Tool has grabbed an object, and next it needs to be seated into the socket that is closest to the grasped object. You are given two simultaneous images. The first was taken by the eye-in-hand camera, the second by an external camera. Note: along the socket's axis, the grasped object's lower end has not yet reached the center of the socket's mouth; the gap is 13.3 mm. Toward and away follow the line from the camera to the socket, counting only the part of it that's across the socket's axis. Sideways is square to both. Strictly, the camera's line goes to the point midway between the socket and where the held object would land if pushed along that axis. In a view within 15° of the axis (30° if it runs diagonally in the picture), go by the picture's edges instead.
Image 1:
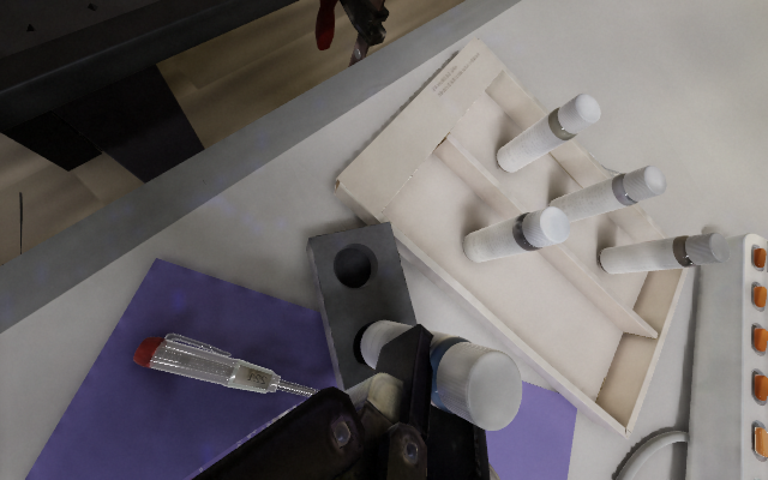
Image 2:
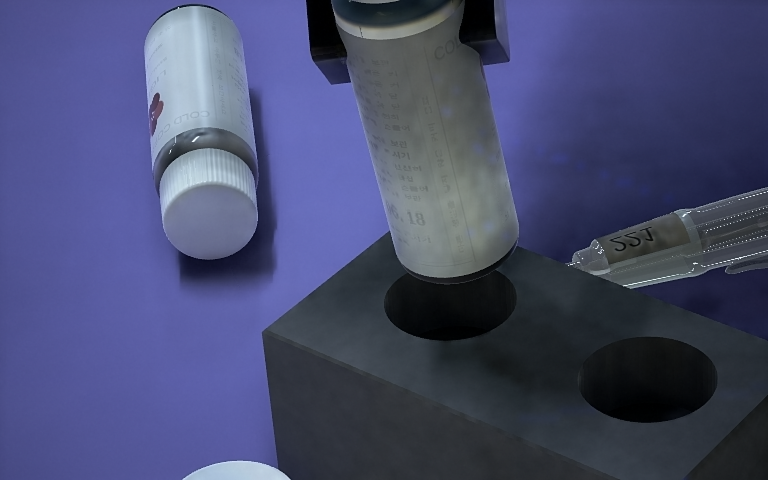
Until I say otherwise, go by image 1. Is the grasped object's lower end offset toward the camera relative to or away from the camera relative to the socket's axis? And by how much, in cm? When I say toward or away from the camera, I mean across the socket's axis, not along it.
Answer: toward, 0.22 cm
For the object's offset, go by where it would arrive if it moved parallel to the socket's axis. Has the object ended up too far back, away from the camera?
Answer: No
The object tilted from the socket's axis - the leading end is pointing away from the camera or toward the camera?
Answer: toward
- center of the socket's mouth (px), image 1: (376, 345)
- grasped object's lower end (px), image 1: (381, 343)
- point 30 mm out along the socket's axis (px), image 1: (393, 355)
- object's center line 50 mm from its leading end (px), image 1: (438, 366)
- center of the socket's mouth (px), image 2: (450, 300)
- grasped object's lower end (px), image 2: (459, 248)
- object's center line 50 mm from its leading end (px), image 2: (407, 34)
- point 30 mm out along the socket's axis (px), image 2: (440, 171)
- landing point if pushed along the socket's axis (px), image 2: (463, 304)
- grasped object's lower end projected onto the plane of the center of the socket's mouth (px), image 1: (374, 340)
